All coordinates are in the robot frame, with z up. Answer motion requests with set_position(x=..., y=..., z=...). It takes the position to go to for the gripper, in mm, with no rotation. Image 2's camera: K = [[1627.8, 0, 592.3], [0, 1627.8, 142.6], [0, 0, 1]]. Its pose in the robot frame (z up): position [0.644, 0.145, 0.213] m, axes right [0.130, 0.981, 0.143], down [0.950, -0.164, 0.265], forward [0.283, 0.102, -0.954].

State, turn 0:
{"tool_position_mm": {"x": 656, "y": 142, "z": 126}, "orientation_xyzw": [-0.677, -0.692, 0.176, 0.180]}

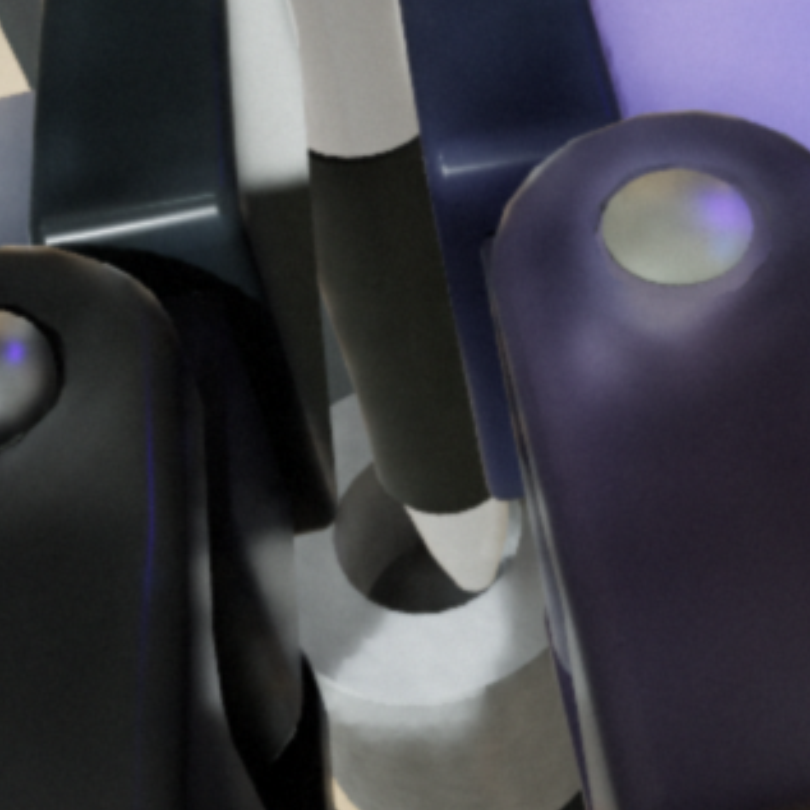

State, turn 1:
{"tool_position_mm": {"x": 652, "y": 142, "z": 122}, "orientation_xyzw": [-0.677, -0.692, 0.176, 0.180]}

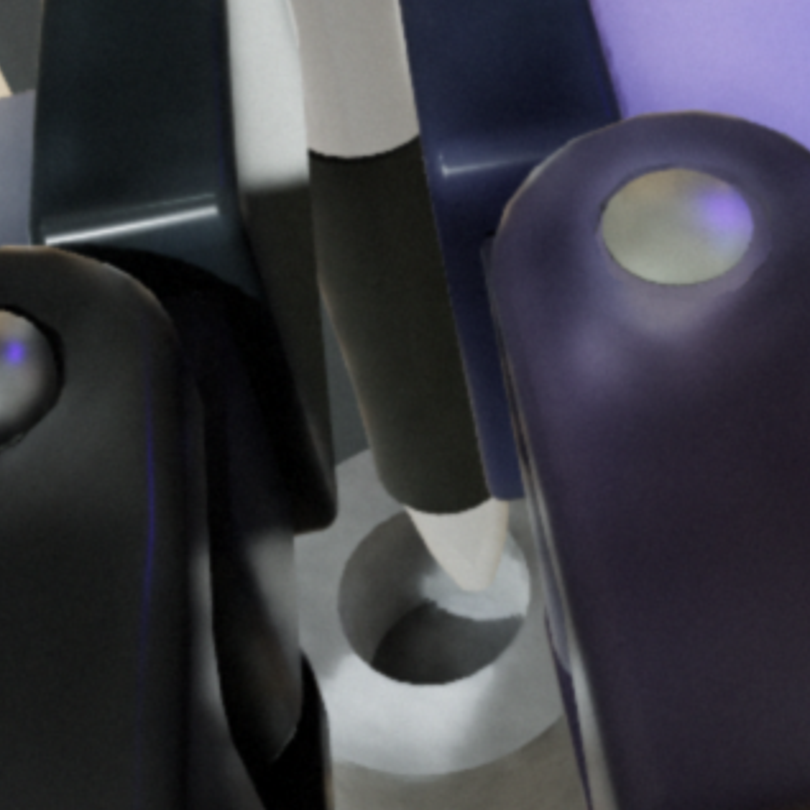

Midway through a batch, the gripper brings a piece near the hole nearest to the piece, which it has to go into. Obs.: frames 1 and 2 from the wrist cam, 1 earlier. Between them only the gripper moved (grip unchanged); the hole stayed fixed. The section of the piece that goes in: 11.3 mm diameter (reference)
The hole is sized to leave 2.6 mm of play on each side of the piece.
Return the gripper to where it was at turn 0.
set_position(x=656, y=142, z=126)
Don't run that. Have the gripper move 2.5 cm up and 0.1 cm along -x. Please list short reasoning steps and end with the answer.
Now at {"x": 652, "y": 142, "z": 122}
Move by {"x": -1, "y": 0, "z": 25}
x: 652 - 1 = 651
y: 142 + 0 = 142
z: 122 + 25 = 147
=> set_position(x=651, y=142, z=147)
